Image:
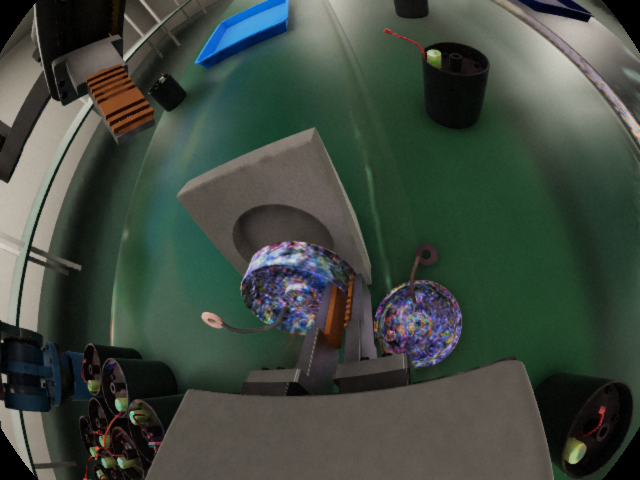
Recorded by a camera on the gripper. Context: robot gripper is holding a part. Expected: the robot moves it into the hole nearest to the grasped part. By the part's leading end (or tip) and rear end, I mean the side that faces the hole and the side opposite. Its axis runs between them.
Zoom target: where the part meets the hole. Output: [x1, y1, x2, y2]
[170, 100, 430, 360]
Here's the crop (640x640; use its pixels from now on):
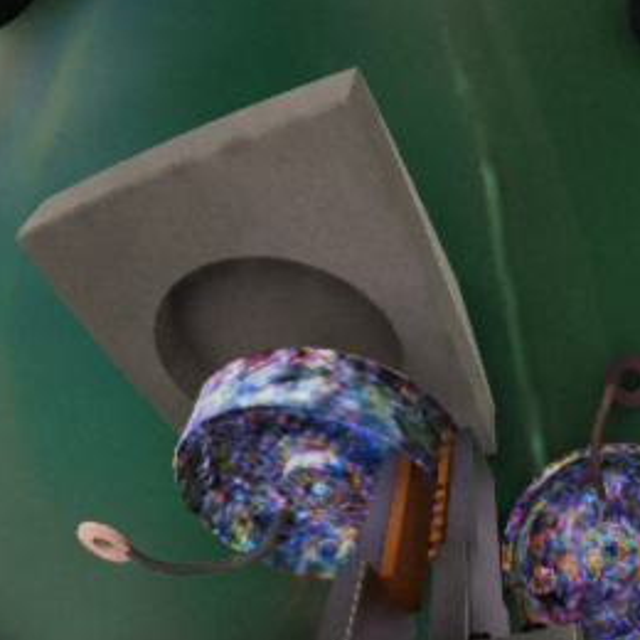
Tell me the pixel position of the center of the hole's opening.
(275, 360)
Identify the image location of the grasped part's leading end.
(327, 449)
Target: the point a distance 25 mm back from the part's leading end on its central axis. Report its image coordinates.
(308, 525)
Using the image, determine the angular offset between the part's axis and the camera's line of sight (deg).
50.1°
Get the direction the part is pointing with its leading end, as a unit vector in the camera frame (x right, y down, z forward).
[0.15, -0.62, 0.77]
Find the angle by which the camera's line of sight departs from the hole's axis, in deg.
47.5°
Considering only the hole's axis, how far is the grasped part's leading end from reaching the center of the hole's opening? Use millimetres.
33.8 mm
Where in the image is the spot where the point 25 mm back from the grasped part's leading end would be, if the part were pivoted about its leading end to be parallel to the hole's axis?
(315, 530)
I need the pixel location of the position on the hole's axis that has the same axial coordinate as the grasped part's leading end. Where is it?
(253, 447)
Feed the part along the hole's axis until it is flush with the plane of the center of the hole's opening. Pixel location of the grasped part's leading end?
(342, 360)
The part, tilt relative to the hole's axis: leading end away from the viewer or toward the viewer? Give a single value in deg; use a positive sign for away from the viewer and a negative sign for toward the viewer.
4.2
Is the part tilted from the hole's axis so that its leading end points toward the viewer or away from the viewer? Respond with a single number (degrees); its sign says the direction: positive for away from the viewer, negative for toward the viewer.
4.2
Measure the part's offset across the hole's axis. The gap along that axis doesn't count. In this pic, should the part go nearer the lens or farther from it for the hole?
Farther
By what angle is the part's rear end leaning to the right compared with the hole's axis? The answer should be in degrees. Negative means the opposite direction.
-4.8
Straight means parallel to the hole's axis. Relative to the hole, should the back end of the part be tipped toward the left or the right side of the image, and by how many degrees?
Toward the right side, 4.8 degrees
